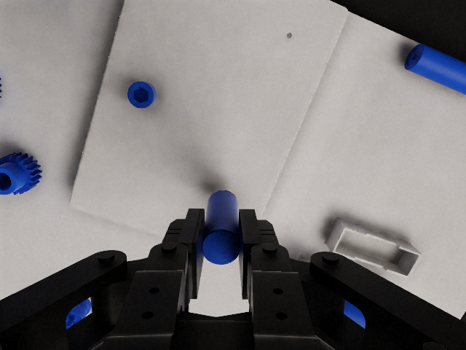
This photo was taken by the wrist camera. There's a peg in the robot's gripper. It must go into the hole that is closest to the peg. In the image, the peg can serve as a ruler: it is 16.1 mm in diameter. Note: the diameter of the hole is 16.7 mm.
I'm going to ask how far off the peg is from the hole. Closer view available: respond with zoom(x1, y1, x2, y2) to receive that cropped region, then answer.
zoom(160, 140, 280, 260)
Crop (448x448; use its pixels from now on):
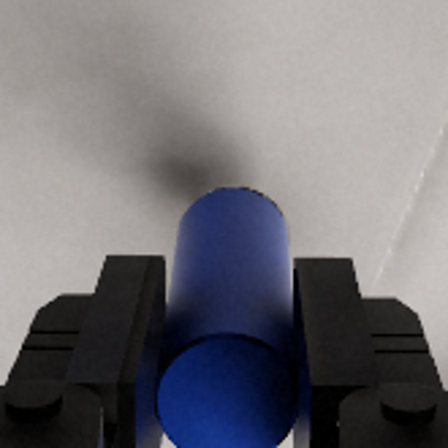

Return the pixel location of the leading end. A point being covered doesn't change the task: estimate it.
(232, 239)

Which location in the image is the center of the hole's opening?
(234, 238)

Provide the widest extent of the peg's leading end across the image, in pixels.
111

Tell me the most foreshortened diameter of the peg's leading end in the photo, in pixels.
103

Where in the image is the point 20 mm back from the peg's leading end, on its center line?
(230, 294)

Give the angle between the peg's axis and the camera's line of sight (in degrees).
21

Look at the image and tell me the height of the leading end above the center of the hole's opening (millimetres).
10.4

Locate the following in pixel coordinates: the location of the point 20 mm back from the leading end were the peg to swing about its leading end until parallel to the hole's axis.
(235, 294)

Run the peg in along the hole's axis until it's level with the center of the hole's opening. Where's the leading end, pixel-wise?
(231, 214)

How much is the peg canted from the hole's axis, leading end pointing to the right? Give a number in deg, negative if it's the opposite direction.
2

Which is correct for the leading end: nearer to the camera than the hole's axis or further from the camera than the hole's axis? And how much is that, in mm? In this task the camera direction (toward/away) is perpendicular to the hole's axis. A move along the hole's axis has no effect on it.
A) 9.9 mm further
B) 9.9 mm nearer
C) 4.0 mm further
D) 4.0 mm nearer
D

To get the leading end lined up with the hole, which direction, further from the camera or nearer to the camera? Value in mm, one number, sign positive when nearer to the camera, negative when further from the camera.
-4.0
